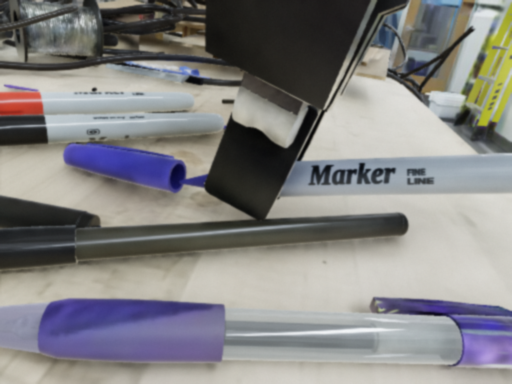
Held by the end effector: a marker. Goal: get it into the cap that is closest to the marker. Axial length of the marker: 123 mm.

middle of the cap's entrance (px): (177, 176)
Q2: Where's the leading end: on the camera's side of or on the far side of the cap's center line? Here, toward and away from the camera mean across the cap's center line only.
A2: camera's side
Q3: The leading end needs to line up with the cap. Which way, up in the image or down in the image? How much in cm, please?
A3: 0.18 cm up
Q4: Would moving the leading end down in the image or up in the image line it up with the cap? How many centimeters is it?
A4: 0.18 cm up
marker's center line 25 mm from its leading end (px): (247, 180)
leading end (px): (179, 182)
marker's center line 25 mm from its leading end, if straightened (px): (246, 196)
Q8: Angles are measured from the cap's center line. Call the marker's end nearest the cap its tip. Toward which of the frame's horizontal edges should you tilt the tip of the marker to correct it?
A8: Toward the top edge
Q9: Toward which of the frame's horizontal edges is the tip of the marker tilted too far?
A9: Toward the bottom edge
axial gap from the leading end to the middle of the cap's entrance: 0.23 cm
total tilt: 11.8°
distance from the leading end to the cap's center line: 0.24 cm
